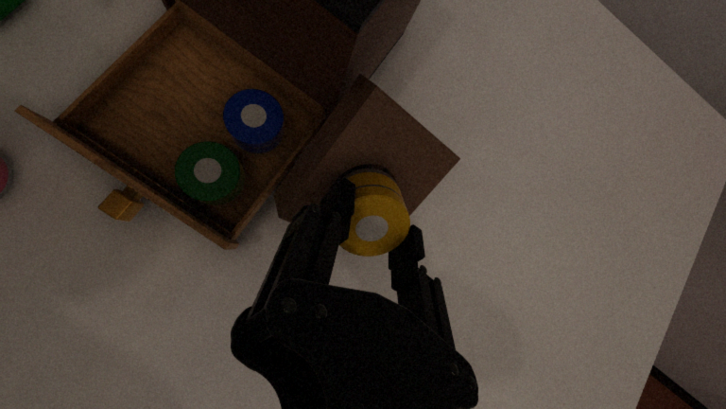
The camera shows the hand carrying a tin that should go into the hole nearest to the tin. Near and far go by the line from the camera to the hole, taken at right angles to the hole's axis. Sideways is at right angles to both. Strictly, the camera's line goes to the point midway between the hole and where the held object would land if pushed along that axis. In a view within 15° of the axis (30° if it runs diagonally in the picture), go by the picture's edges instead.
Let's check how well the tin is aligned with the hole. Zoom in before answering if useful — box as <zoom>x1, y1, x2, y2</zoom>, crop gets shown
<zoom>300, 140, 440, 280</zoom>
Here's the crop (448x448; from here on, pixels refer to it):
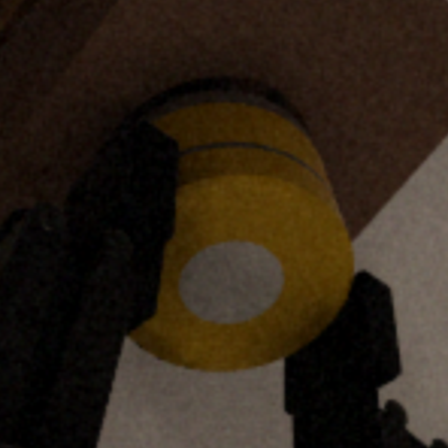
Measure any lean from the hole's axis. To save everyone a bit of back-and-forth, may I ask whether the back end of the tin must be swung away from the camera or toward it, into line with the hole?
Away
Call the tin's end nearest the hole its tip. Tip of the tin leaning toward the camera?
No
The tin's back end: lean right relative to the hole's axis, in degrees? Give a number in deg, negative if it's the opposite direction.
-12
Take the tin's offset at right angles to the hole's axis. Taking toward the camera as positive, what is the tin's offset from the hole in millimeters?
4.2 mm
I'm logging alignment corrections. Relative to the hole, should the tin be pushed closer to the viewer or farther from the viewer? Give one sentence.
It should be pushed farther from the viewer.
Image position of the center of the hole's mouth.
[202, 184]
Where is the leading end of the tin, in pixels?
[213, 186]
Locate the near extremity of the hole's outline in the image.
[148, 99]
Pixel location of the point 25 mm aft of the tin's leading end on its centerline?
[230, 275]
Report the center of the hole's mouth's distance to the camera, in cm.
18.4 cm
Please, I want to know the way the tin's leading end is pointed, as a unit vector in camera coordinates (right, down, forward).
[-0.10, -0.56, 0.82]
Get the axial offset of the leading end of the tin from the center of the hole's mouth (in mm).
6.9 mm
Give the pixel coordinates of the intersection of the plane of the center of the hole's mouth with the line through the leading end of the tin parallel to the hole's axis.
[199, 165]
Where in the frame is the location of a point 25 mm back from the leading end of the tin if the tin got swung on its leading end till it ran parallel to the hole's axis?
[268, 273]
